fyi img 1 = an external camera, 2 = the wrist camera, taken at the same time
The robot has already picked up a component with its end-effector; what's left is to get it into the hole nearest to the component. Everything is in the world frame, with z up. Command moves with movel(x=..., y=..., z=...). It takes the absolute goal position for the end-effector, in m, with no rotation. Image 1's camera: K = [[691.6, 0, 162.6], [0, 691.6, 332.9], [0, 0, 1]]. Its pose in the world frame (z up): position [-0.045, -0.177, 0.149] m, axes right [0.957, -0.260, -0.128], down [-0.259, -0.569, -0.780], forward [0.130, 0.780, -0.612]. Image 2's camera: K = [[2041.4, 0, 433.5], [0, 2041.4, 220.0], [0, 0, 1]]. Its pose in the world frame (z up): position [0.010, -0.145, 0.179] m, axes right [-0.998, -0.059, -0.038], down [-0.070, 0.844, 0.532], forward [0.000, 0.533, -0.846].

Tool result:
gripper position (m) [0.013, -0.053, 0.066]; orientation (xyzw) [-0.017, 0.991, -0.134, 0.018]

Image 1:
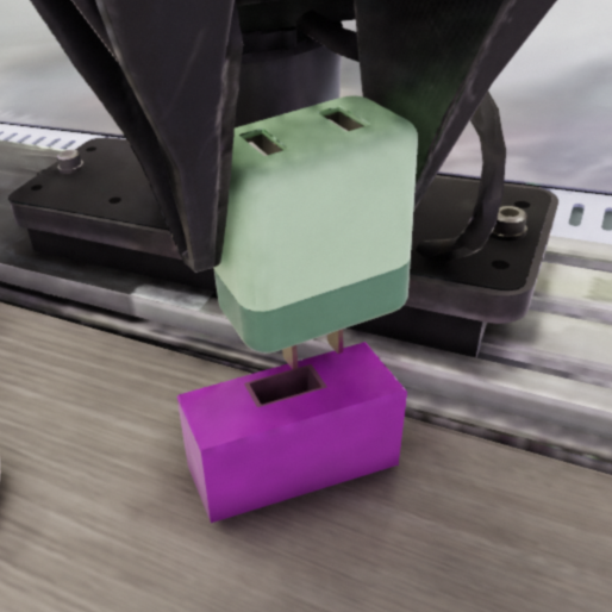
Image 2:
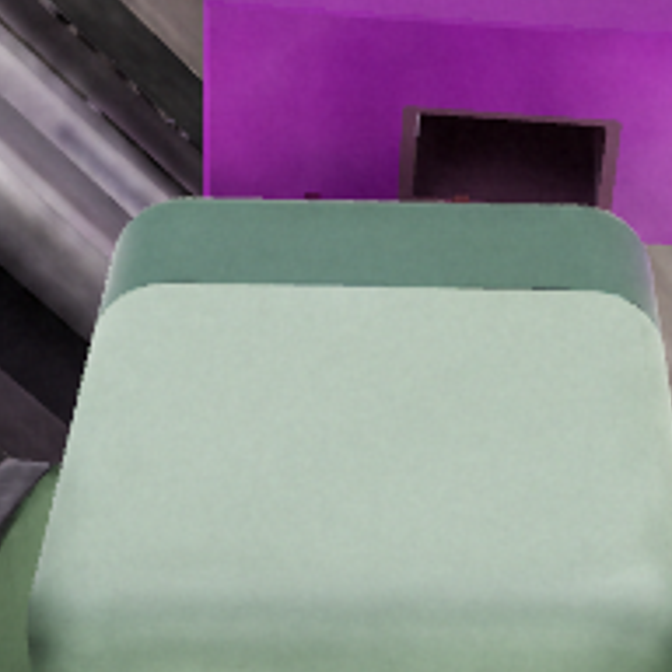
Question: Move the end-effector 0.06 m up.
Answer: movel(x=0.013, y=-0.053, z=0.126)
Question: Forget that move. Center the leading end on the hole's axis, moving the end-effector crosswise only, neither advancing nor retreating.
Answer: movel(x=0.003, y=-0.058, z=0.066)
